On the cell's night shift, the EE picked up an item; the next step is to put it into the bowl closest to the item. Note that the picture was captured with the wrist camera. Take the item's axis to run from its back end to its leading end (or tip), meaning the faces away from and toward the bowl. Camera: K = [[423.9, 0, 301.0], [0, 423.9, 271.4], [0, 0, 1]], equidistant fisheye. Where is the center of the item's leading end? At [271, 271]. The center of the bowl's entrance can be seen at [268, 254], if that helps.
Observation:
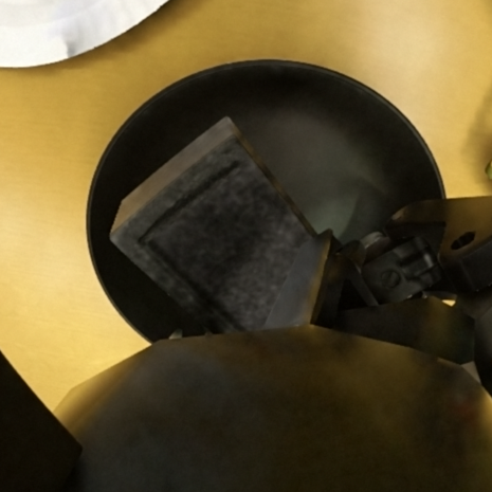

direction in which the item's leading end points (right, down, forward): [-0.23, -0.52, 0.82]
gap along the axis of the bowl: 16.3 mm
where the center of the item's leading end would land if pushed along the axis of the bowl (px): [270, 250]
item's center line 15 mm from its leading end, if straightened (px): [272, 293]
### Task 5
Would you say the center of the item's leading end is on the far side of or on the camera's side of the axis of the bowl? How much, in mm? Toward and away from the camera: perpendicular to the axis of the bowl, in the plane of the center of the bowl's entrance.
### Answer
camera's side, 2.0 mm
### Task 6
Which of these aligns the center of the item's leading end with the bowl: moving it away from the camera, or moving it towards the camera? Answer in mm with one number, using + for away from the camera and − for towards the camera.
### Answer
+2.0
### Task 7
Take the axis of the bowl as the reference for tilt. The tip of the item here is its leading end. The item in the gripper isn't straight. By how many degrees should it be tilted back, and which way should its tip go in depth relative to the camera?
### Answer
2.6°, tip toward the camera
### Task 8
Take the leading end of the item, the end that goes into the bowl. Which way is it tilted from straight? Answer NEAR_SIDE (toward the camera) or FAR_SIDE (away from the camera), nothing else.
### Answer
FAR_SIDE
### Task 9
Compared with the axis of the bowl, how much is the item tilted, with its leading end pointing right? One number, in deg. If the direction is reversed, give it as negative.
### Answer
-8.5
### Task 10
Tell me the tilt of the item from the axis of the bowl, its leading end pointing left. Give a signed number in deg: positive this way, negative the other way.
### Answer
+8.5
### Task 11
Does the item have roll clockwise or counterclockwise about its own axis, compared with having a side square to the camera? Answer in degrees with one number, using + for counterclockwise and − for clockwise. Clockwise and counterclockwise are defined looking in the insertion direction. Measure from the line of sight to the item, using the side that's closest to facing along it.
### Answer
+20.0
